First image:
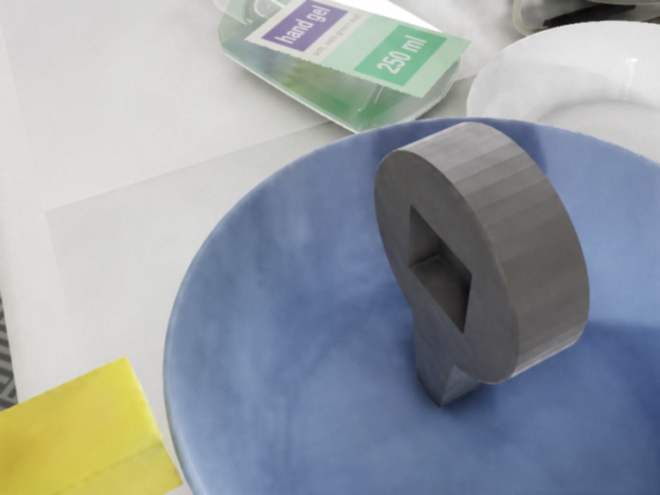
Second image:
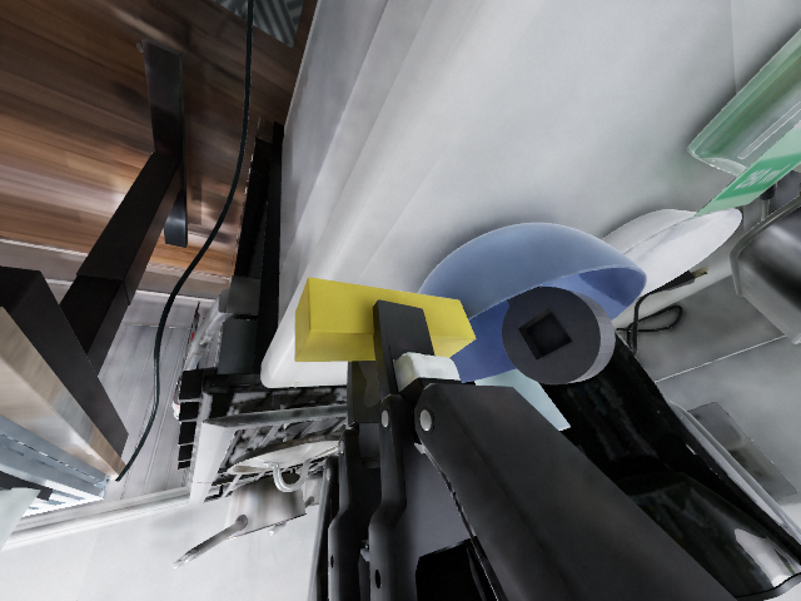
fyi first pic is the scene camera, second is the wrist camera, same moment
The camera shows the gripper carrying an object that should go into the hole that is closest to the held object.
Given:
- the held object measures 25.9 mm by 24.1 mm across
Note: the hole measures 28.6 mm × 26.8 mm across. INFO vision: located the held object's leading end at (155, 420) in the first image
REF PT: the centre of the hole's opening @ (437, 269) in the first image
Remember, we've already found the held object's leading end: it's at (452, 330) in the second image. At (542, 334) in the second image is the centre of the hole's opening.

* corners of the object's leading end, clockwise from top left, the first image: (125, 353), (149, 401), (184, 485), (162, 442)
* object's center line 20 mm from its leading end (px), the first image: (75, 458)
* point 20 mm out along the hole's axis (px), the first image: (373, 299)
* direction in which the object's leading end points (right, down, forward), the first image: [0.88, -0.39, 0.26]
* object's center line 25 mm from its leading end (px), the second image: (416, 327)
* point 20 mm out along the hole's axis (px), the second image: (526, 333)
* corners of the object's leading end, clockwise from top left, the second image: (433, 323), (460, 299), (477, 338), (445, 360)
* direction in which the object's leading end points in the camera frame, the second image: [0.85, 0.11, 0.52]
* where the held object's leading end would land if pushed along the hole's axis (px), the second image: (537, 334)
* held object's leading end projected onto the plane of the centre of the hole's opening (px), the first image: (443, 281)

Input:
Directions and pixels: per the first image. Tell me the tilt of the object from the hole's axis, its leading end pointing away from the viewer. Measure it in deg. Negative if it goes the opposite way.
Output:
-1

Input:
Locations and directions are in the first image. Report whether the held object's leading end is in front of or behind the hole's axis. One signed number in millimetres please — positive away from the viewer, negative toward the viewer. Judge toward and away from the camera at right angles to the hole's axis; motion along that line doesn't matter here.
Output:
-0.2

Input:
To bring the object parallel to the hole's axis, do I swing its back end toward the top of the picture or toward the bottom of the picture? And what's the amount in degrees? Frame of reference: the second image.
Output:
1 deg down
